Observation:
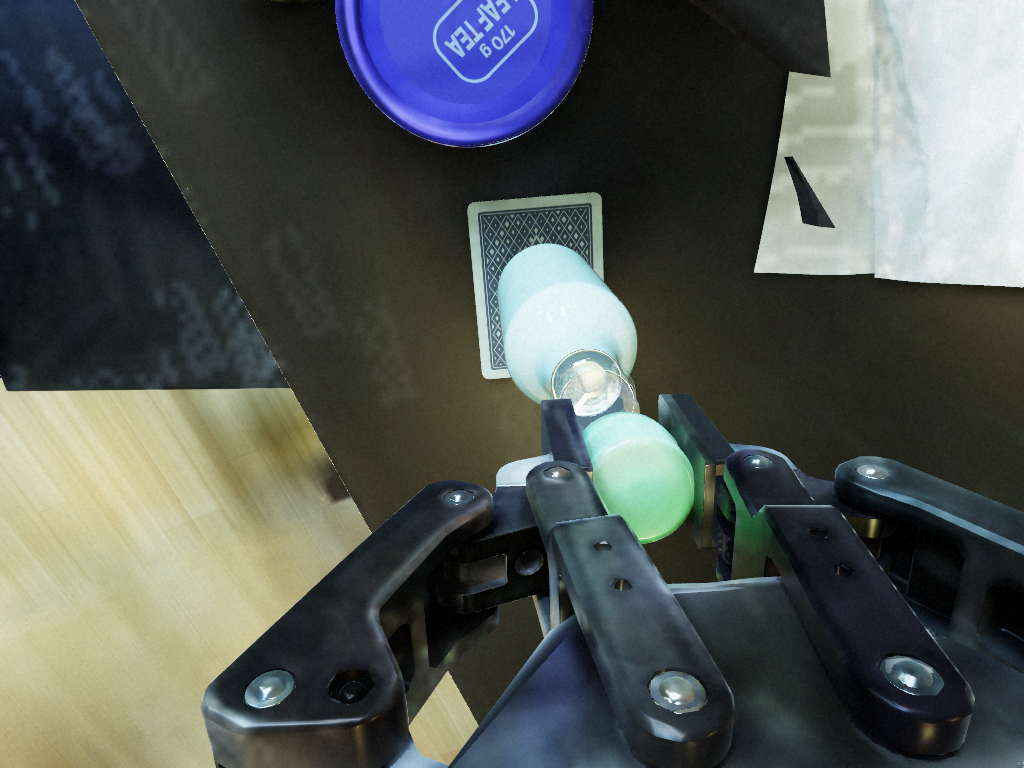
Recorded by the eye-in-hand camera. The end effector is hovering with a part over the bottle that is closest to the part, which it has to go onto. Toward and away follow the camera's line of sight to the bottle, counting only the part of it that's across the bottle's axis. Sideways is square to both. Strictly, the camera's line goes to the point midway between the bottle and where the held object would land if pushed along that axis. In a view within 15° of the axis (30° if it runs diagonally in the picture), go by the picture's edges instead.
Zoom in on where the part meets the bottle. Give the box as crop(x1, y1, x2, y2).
crop(540, 340, 750, 550)
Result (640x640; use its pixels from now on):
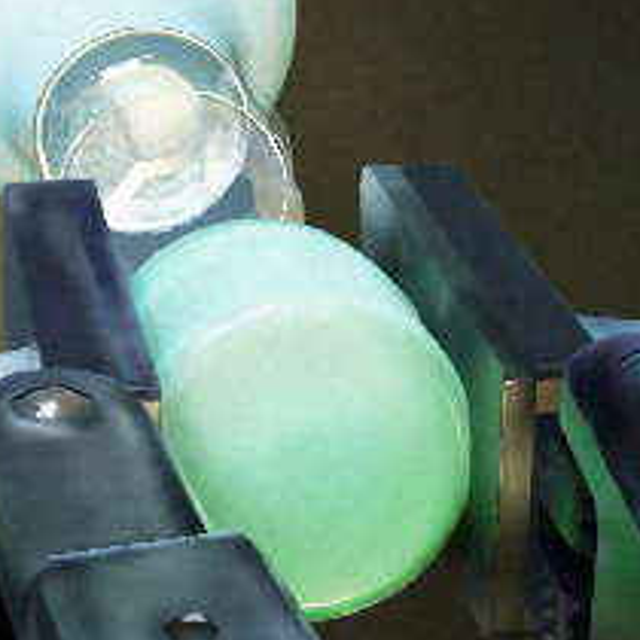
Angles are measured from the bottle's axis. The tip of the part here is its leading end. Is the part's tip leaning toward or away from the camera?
It's leaning away from the camera.
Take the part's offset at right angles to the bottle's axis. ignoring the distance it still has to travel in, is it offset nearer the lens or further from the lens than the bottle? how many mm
further from the lens, 1.9 mm
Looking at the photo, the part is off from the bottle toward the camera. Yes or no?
No
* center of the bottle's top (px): (197, 256)
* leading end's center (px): (252, 375)
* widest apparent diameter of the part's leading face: 327 px
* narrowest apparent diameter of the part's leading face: 308 px
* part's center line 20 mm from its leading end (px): (304, 462)
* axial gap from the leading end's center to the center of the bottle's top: 19.5 mm
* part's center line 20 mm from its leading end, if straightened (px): (310, 506)
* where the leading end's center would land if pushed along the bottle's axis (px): (206, 273)
